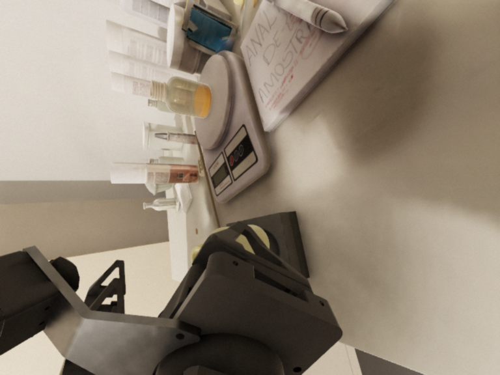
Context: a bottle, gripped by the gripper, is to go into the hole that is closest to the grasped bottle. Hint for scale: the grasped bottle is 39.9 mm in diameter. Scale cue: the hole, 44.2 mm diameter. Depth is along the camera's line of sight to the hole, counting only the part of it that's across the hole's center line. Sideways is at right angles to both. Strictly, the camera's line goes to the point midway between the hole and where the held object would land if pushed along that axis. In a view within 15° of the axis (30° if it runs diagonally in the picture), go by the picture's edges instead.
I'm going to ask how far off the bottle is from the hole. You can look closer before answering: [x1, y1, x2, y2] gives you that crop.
[200, 190, 310, 300]
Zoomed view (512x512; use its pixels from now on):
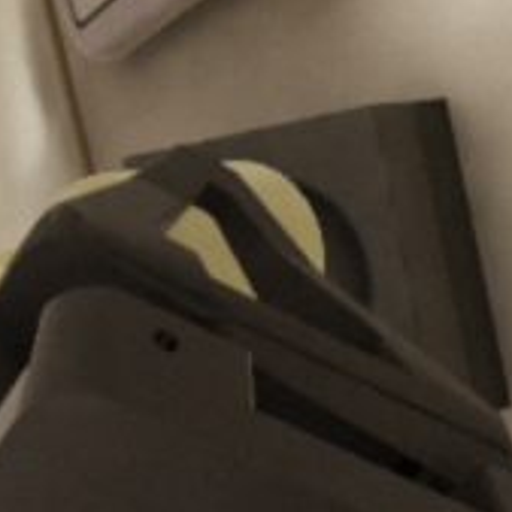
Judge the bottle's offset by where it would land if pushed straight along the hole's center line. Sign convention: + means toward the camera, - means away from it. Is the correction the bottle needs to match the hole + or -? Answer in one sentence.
The correction is +.
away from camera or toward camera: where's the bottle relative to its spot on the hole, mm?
away from camera, 2.1 mm
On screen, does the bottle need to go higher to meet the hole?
No
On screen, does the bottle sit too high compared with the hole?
Yes
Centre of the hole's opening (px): [282, 278]
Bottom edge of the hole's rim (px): [313, 380]
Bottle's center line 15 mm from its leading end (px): [210, 260]
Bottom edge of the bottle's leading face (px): [275, 341]
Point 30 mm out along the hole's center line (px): [202, 306]
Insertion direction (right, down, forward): [0.57, 0.08, 0.82]
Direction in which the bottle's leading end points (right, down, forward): [0.57, 0.10, 0.82]
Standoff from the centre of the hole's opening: 6.1 mm
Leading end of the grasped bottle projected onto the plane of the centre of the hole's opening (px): [264, 246]
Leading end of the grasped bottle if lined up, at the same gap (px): [267, 283]
